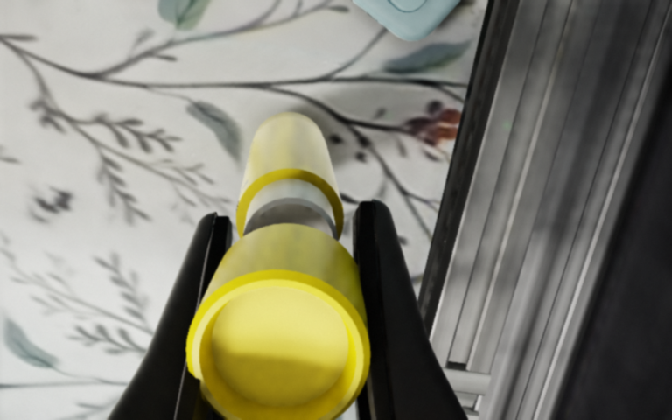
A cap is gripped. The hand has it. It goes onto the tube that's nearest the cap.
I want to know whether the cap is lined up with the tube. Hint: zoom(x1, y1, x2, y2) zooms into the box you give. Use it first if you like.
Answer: zoom(130, 140, 380, 390)
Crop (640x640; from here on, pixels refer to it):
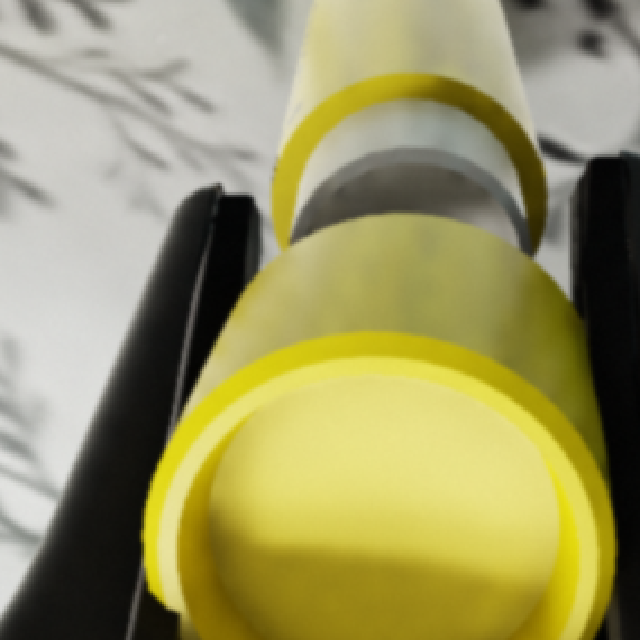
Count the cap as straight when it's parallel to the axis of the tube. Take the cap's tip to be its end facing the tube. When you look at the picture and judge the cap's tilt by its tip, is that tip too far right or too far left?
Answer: The tip is too far right.
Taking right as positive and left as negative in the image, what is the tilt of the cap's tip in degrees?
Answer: 4°
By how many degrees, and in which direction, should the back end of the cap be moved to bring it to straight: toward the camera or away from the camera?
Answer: 2°, away from the camera
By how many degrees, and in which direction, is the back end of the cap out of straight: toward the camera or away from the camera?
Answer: 2°, toward the camera
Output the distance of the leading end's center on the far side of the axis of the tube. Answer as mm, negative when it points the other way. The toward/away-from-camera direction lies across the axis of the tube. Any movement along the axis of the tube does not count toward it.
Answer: 0
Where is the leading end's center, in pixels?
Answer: [405, 398]
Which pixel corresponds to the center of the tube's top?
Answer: [411, 267]
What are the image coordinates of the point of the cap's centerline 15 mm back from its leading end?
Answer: [388, 499]
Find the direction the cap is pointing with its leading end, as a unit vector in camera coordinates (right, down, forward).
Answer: [0.00, -0.27, 0.96]
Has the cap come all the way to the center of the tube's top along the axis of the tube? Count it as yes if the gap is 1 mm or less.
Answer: No
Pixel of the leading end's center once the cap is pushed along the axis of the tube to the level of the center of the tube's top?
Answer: [405, 268]
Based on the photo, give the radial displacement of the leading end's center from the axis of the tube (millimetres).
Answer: 0
